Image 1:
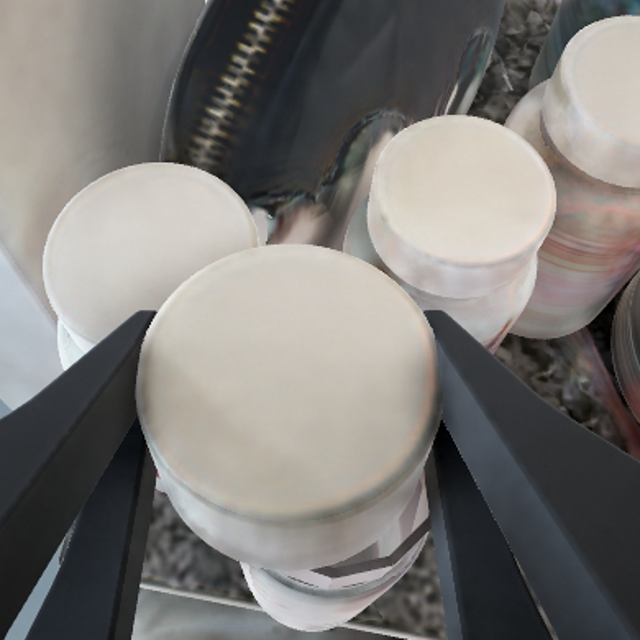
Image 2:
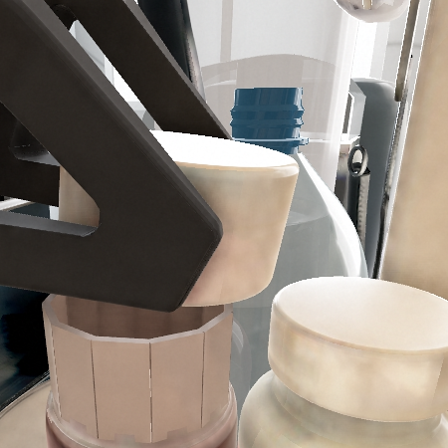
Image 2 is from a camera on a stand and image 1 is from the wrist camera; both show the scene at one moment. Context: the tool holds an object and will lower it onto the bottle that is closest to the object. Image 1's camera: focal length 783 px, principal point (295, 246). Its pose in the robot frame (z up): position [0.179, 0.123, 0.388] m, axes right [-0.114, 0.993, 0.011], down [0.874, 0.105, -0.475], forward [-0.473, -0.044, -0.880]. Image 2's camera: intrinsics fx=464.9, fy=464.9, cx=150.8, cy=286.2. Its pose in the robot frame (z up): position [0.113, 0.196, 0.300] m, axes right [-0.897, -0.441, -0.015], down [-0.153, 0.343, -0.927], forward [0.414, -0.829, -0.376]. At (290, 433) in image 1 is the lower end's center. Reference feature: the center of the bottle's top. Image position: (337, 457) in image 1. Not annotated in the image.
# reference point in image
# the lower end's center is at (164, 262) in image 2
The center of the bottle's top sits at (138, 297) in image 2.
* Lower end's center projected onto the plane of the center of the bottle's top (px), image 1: (290, 441)

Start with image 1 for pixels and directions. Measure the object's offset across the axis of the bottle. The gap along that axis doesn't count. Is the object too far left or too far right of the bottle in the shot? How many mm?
Left, 7 mm
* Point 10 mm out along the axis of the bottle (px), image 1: (341, 441)

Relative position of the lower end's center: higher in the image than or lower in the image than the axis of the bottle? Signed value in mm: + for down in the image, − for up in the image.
-3
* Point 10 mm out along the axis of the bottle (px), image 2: (137, 244)
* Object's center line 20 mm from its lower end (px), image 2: (178, 153)
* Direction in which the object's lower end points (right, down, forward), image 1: [0.00, 0.59, 0.81]
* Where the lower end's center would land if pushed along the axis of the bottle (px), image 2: (164, 284)
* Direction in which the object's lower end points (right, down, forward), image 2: [-0.11, 0.91, 0.41]

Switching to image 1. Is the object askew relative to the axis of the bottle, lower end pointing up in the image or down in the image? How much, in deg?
Down, 8°

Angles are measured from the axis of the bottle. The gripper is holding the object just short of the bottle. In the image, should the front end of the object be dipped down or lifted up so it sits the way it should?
up
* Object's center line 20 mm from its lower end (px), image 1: (290, 372)

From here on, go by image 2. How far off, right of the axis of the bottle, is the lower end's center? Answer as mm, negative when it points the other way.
5

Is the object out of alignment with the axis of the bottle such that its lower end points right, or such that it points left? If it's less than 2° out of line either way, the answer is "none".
Left

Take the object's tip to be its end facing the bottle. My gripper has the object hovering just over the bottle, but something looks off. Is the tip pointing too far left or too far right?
Too far left.
